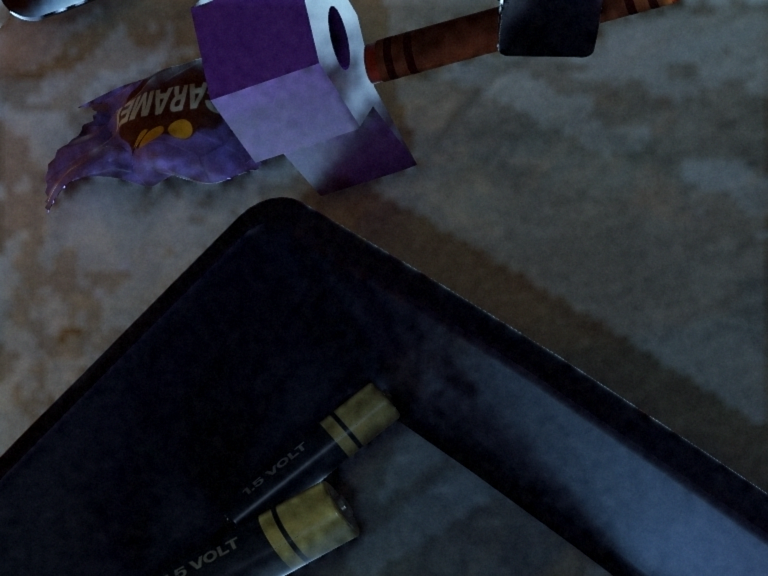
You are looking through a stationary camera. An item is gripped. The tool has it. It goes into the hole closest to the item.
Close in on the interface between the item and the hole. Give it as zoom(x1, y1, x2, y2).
zoom(300, 0, 570, 270)
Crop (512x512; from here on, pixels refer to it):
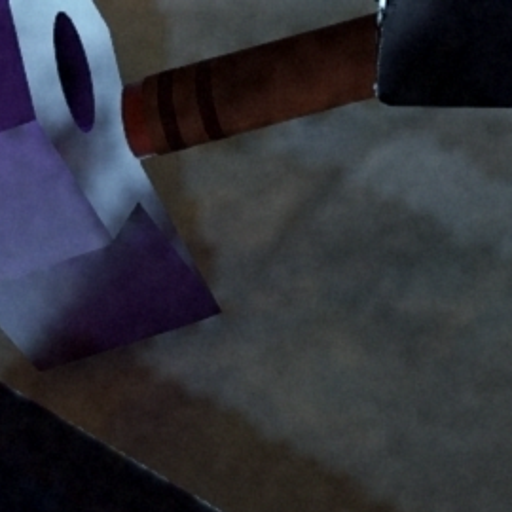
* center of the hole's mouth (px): (74, 71)
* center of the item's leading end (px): (128, 122)
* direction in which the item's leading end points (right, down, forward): [-0.95, 0.23, 0.23]
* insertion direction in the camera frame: [-0.92, 0.27, 0.29]
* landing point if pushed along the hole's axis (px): (115, 127)
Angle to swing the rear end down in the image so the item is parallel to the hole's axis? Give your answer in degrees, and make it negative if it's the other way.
-3
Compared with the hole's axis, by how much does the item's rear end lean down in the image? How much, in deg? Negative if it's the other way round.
3
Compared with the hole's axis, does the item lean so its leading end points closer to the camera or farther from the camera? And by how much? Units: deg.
closer, 3°
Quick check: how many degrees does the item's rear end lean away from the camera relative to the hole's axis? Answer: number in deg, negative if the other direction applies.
3
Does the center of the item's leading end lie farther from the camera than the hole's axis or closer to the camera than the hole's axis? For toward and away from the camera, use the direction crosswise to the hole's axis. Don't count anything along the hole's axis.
farther
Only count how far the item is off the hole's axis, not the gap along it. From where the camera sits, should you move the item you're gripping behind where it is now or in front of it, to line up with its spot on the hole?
In front
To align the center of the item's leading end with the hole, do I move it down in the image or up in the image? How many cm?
up, 0.80 cm
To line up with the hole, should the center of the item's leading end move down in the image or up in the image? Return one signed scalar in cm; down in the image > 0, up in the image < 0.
-0.80
